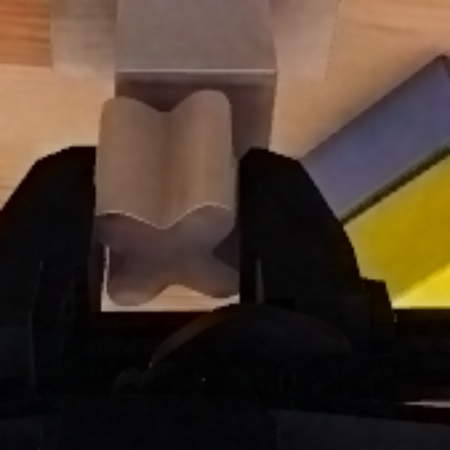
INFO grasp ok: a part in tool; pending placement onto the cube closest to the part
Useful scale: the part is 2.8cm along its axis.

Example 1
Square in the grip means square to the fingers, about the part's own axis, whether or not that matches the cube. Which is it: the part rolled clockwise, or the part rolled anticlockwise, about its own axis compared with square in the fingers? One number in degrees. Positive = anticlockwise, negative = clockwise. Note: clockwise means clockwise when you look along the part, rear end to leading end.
7
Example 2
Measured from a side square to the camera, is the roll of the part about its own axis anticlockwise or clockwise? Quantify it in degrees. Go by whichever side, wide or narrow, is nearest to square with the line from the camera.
8° anticlockwise
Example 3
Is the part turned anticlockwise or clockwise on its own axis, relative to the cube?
anticlockwise
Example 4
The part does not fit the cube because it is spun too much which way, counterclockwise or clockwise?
counterclockwise
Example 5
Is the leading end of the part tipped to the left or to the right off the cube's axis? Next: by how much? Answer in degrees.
1° right
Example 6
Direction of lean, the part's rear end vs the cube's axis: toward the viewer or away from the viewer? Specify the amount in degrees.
2° toward
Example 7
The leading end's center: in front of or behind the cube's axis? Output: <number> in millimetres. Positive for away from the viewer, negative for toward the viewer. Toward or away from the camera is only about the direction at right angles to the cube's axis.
-0.3
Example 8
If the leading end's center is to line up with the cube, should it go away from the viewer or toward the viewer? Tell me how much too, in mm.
0.3 mm away
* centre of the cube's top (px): [194, 127]
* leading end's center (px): [171, 139]
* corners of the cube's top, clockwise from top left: [113, 70], [280, 72], [267, 180], [114, 179]
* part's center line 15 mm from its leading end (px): [170, 199]
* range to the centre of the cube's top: 20.9 cm
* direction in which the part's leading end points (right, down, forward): [-0.02, -0.59, 0.81]
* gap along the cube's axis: 3.3 mm
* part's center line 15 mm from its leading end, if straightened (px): [171, 201]
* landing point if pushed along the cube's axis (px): [171, 127]
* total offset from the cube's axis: 4.4 mm
